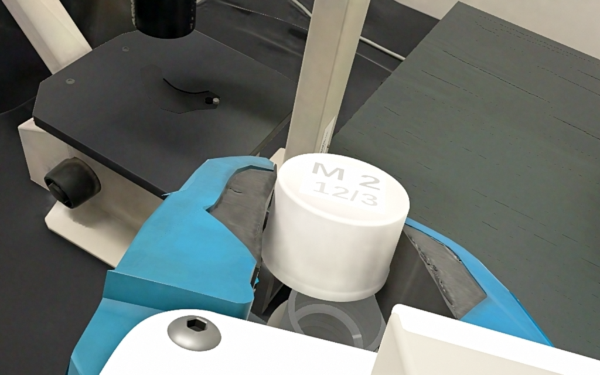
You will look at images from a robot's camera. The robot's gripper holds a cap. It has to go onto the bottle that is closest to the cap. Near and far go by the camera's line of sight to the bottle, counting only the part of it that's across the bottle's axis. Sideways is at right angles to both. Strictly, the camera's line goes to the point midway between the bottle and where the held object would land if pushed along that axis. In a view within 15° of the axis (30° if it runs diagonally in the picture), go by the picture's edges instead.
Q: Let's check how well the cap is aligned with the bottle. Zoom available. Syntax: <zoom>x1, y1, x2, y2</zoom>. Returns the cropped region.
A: <zoom>160, 45, 490, 375</zoom>
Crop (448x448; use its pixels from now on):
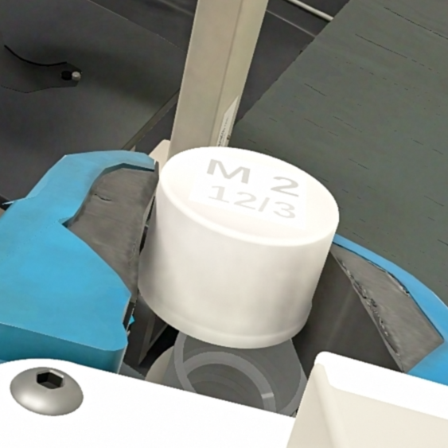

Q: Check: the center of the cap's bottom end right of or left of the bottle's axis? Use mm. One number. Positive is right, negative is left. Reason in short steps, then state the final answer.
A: Leading end at [223, 285], bottle at [242, 360]
Gap along the axis ≈ 20.9 mm
Pushed straight on, it lands at [205, 331]
Its miss has a component of 45.3 px left
Scale that way ≈ 3.96 px/mm
Offset = 45.3 / 3.96 = 11.4 mm
Answer: -11.4

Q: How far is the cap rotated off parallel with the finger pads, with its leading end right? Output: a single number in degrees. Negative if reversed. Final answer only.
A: +2

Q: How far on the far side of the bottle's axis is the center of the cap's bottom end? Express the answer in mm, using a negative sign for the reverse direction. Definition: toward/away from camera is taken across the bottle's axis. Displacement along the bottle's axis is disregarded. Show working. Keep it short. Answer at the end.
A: Leading end at [223, 285], bottle at [242, 360]
Gap along the axis ≈ 20.9 mm
Pushed straight on, it lands at [205, 331]
Its miss has a component of 10.2 px away from the camera
Scale that way ≈ 3.36 px/mm
Offset = 10.2 / 3.36 = 3.0 mm
Answer: +3.0

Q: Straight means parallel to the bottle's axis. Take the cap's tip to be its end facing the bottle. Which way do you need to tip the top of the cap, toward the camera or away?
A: toward
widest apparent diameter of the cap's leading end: 178 px
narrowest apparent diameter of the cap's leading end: 104 px
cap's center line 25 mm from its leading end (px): [249, 195]
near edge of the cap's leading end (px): [194, 337]
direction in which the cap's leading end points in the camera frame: [-0.20, 0.85, 0.49]
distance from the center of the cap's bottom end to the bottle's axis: 11.8 mm
